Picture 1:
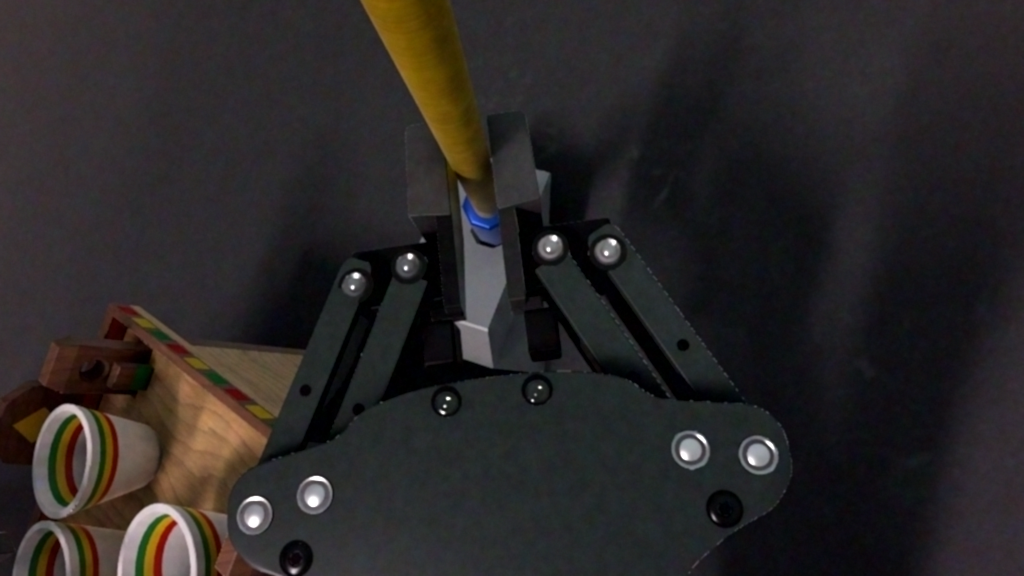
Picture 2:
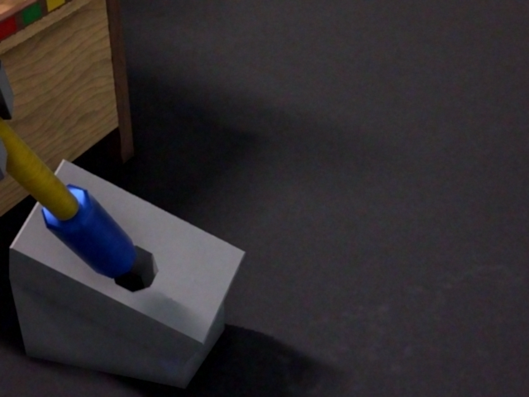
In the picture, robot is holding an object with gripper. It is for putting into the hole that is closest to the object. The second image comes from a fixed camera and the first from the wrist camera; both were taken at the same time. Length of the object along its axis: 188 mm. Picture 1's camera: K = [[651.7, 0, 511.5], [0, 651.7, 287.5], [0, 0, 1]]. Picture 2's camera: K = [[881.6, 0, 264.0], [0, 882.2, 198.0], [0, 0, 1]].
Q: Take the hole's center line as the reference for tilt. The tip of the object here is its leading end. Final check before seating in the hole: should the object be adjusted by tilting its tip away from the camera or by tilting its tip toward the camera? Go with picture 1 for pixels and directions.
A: It should be adjusted by tilting its tip 25° toward the camera.
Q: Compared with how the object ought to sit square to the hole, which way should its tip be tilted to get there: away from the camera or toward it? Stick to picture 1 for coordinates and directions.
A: Toward it
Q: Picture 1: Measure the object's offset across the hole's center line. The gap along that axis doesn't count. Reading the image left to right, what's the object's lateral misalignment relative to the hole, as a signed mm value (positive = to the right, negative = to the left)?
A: +1.3 mm
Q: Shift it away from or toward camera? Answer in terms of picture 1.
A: Away
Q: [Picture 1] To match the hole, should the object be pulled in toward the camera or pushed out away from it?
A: Pushed out
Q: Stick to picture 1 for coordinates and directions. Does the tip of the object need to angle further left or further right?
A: Further left
